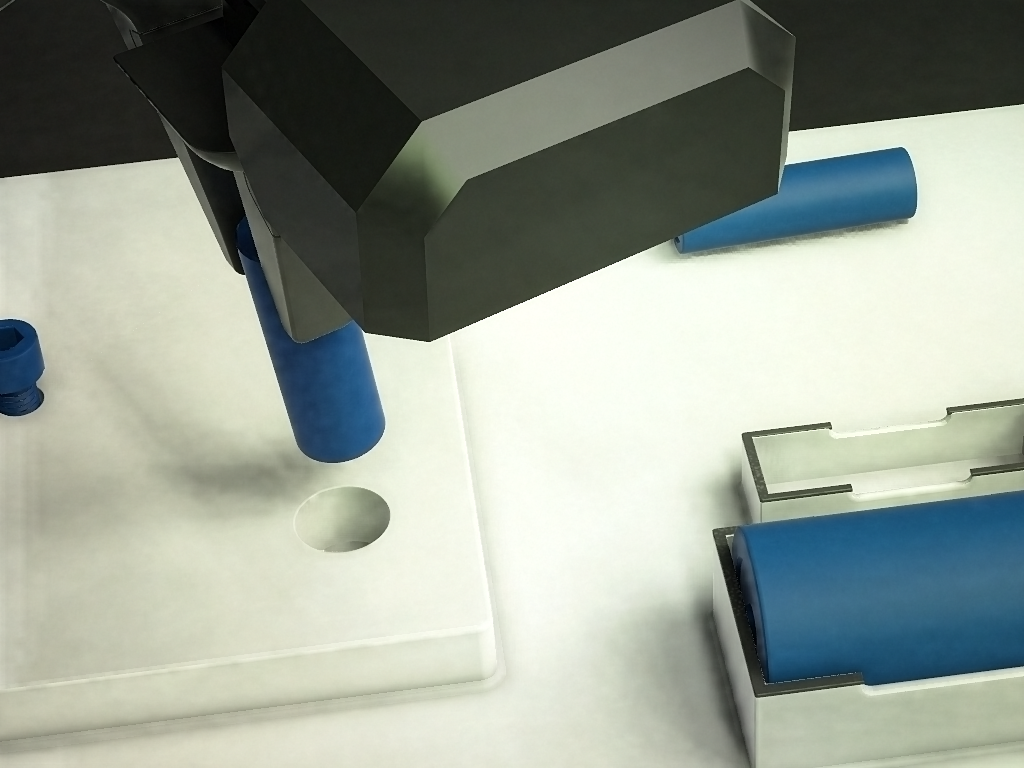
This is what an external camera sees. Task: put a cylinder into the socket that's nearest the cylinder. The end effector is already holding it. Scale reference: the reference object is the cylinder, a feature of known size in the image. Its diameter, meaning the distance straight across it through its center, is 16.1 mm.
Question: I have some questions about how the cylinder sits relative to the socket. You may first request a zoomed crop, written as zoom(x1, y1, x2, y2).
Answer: zoom(150, 260, 480, 590)
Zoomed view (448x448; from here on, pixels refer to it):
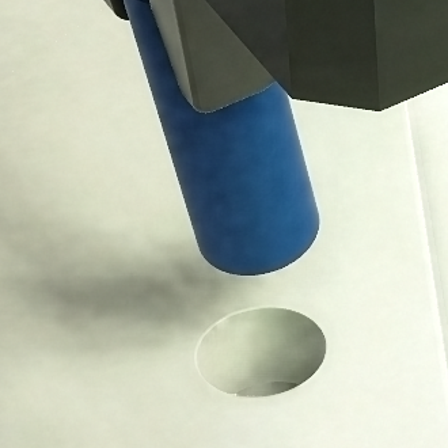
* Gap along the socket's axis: 1.37 cm
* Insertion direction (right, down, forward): [0.06, 0.76, 0.64]
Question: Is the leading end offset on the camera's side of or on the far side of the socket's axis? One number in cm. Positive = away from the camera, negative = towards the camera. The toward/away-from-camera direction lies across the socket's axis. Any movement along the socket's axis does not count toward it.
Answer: 0.77
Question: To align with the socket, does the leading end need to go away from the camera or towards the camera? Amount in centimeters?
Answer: 0.77 cm towards
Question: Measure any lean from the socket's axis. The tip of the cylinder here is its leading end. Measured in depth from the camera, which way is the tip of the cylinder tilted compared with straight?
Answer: Away from the camera
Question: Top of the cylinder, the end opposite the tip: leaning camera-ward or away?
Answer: Camera-ward
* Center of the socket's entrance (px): (260, 350)
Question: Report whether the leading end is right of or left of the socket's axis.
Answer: Right
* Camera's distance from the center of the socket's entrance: 43.7 cm
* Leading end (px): (259, 231)
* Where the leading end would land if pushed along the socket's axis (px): (270, 309)
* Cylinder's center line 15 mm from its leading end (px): (236, 151)
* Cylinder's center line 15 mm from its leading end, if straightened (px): (246, 142)
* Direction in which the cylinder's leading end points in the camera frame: [0.14, 0.68, 0.72]
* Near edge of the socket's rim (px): (267, 395)
